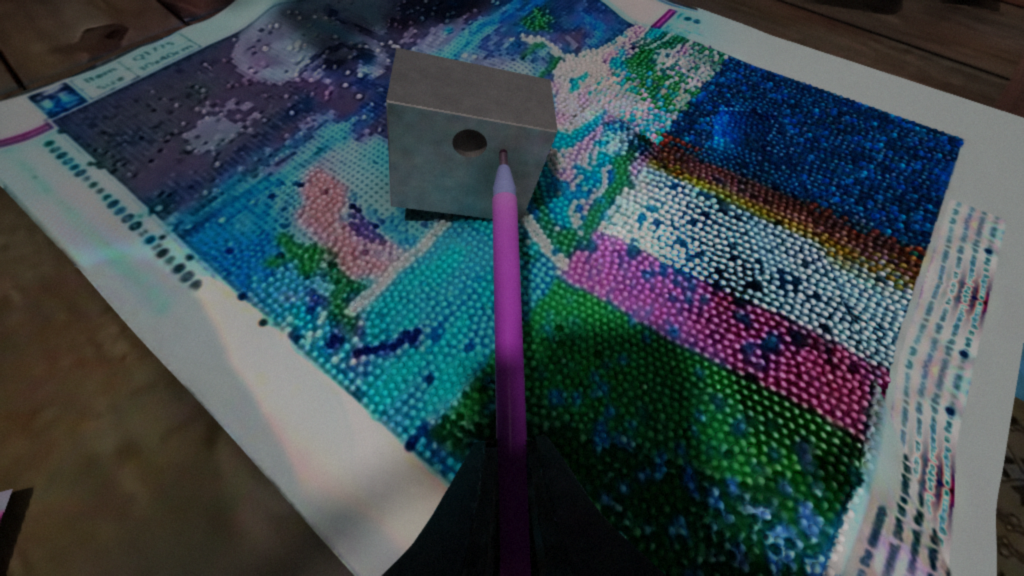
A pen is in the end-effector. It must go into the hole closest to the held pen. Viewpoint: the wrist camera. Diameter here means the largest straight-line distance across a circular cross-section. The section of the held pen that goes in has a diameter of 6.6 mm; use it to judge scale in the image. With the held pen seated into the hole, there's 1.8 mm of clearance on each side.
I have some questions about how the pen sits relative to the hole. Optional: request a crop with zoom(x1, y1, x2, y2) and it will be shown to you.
zoom(440, 130, 600, 290)
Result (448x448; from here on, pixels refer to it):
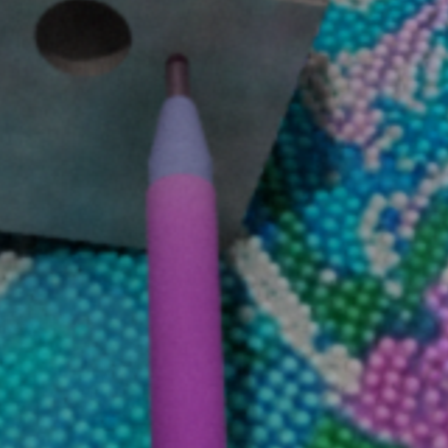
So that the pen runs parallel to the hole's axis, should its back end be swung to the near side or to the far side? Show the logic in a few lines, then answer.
Leading end at (177, 60)
30 mm back along its center line: (184, 311)
If it were straight, that would be at (185, 280)
The difference has a component of 35.8 px to the far side
At about 6.34 px/mm, that's 35.8 / 6.34 = 5.6 mm
Its back end leans asin(5.6 / 30) = 11° that way, so its leading end points to the near side
Answer: near side
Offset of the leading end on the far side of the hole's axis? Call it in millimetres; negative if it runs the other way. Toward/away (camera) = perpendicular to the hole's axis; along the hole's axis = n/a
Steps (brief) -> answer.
Leading end at (177, 60), hole at (83, 38)
Gap along the axis ≈ 0.5 mm
Pushed straight in, it lands at (177, 57)
Its miss has a component of 16.7 px to the far side
Scale that way ≈ 7.54 px/mm
Offset = 16.7 / 7.54 = 2.2 mm
Answer: 2.2
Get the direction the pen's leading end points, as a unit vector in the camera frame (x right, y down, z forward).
[-0.03, -0.95, 0.33]
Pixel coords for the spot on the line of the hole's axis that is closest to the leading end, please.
(83, 41)
